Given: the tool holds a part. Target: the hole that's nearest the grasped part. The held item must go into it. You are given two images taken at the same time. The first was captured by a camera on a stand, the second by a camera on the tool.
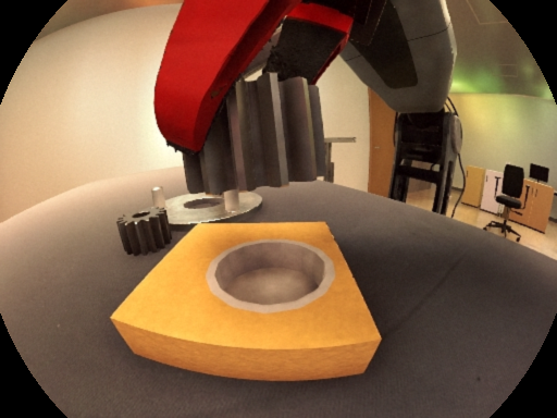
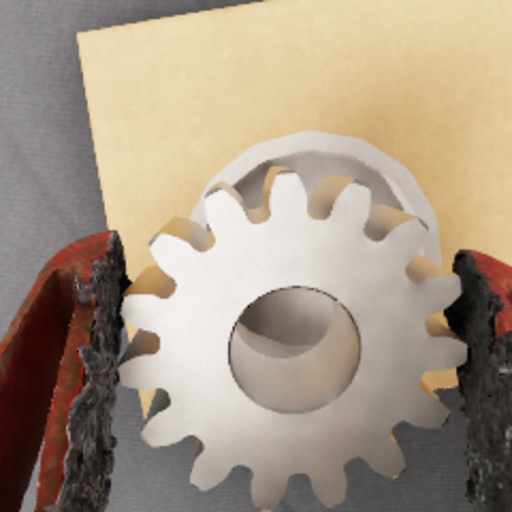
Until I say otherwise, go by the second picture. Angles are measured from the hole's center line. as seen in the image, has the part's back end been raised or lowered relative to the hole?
it's been raised.
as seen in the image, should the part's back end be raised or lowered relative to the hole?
it should be lowered.
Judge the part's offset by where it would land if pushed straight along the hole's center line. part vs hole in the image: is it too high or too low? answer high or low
high
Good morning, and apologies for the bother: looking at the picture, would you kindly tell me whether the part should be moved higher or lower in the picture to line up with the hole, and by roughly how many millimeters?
Lower, by 0.9 mm
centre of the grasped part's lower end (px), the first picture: (256, 179)
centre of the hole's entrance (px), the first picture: (270, 266)
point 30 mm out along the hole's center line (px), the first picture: (266, 192)
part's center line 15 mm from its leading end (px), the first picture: (251, 131)
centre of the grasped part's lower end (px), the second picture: (282, 309)
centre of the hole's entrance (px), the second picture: (313, 263)
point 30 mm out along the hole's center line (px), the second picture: (328, 304)
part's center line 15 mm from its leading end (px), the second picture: (289, 331)
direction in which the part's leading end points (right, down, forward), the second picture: [0.05, 0.07, 1.00]
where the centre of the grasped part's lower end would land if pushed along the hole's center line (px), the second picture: (275, 258)
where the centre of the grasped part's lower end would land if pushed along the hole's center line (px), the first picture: (263, 276)
